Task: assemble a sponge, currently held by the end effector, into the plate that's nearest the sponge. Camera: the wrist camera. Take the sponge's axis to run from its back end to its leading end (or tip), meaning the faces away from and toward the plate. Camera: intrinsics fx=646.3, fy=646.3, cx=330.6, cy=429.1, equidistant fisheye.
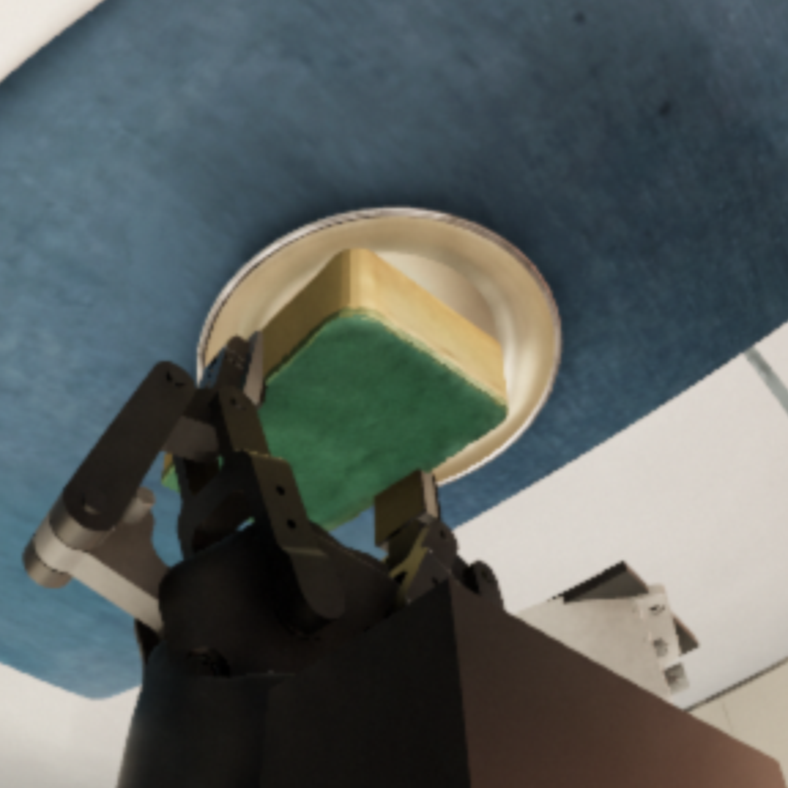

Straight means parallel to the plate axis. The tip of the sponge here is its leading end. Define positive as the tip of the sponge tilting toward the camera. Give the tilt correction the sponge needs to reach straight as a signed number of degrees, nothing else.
-7.1

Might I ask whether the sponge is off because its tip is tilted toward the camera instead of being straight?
Yes

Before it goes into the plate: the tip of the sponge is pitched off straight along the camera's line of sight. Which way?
Toward the lens

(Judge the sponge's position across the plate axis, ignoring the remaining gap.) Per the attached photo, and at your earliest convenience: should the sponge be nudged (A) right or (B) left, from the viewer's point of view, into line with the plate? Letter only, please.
A

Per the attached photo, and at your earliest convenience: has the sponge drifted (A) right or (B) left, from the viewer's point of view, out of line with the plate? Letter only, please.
B

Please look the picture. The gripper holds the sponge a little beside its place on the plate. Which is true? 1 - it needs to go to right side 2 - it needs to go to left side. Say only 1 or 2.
1

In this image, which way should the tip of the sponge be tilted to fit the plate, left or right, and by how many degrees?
Left, 6.1 degrees

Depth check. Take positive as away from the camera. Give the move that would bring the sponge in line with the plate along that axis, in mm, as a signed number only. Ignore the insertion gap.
+11.6
